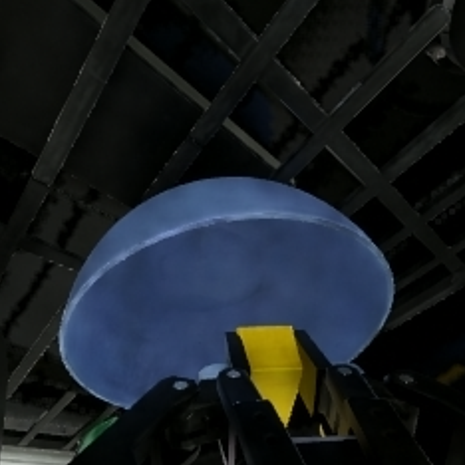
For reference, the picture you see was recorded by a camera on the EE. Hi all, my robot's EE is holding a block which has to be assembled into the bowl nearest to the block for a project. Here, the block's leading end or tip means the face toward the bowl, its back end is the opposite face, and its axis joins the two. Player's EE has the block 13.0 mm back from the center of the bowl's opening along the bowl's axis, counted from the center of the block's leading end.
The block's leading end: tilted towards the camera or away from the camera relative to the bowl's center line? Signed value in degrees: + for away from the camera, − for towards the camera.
7.7
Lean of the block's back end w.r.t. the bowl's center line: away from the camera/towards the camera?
Towards
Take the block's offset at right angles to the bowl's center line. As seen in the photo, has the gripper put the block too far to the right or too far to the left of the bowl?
It has put it too far to the right.
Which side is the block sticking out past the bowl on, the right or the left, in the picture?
right
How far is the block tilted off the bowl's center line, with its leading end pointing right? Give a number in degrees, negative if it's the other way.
2.9
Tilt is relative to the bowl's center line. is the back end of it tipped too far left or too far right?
left
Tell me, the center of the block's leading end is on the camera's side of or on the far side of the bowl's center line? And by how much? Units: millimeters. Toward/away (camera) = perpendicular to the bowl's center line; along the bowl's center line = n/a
Far side, 15 mm
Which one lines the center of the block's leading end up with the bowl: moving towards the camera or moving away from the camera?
Towards
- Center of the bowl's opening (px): (230, 346)
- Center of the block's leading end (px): (255, 377)
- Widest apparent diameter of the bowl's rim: 328 px
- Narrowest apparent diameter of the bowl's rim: 189 px
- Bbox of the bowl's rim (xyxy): [66, 216, 388, 413]
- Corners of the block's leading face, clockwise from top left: (235, 326), (292, 324), (269, 415), (227, 417)
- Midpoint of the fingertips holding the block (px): (263, 350)
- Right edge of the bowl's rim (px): (386, 311)
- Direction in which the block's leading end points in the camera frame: [-0.06, -0.69, 0.72]
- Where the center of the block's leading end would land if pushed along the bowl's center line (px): (249, 357)
